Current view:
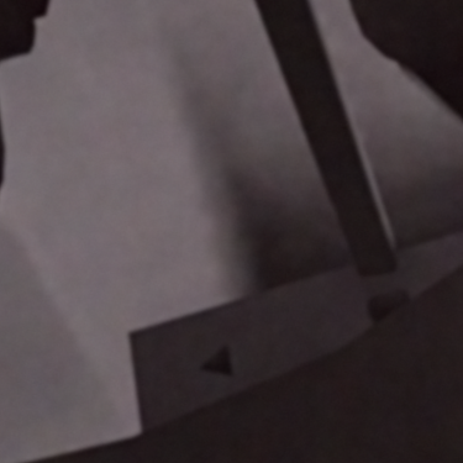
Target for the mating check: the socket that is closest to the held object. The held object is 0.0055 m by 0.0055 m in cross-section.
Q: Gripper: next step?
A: Twist the held object 7.9° anticlockwise, as seen from its tail end. Then slide it straight in.
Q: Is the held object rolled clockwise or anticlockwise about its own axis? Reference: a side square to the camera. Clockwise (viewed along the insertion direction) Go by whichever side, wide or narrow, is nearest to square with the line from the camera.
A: clockwise
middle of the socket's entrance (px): [390, 311]
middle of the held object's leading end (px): [377, 262]
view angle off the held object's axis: 30.9°
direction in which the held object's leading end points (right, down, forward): [0.19, 0.61, 0.77]
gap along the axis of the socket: 13.3 mm
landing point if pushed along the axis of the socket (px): [394, 310]
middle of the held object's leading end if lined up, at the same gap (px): [373, 263]
